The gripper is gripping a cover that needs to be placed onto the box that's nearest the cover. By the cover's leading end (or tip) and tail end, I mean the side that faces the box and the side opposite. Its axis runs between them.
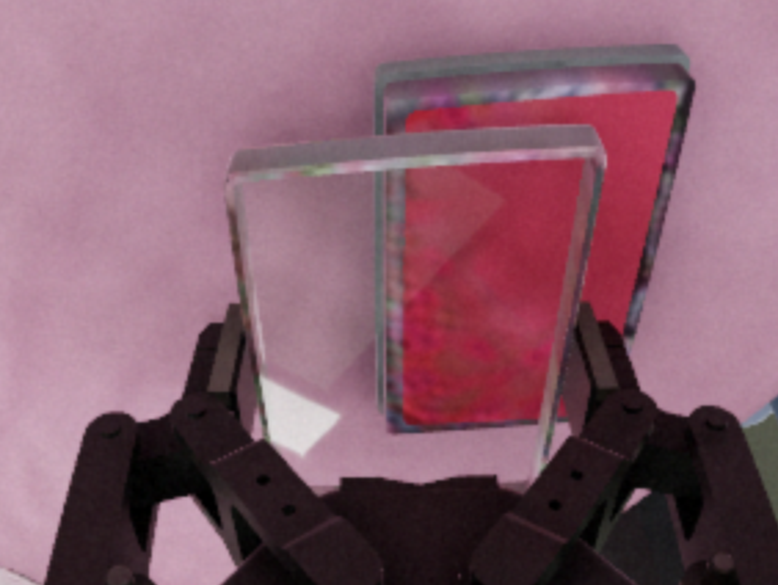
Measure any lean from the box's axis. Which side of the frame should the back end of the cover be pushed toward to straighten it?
Right
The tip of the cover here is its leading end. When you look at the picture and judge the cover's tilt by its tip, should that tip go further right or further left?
The tip should go further left.
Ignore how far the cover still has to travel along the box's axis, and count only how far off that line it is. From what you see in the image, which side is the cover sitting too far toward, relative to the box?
The left
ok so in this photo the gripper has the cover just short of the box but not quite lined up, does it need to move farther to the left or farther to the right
farther to the right
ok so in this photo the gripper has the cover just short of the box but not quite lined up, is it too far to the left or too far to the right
too far to the left
